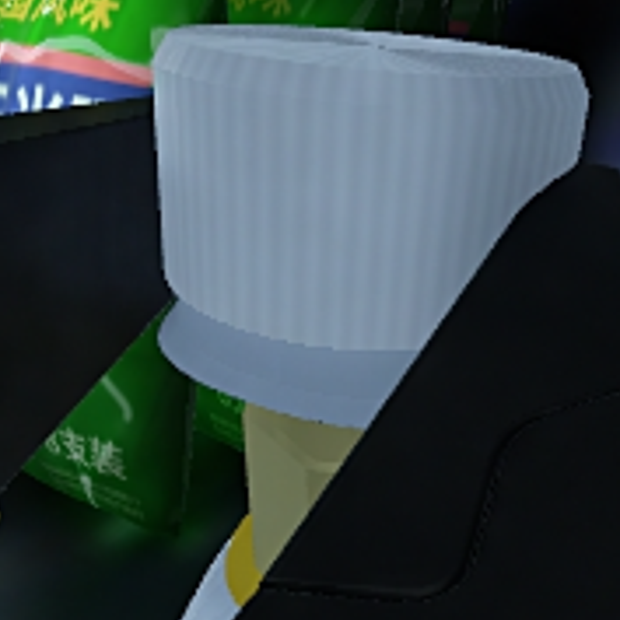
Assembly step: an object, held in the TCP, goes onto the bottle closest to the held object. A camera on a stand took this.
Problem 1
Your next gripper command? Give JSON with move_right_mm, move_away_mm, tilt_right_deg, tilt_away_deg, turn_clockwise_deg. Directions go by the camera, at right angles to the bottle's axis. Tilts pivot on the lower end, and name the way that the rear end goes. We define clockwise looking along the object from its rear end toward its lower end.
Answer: {"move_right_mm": 2.6, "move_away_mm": 4.7, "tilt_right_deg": -3, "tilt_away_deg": -3, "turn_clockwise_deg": 0}
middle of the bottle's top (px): (383, 391)
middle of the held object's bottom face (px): (360, 324)
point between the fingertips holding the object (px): (384, 175)
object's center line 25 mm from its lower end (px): (376, 63)
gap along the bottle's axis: 11.1 mm
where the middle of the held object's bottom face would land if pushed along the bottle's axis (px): (359, 415)
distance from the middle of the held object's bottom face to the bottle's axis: 5.4 mm
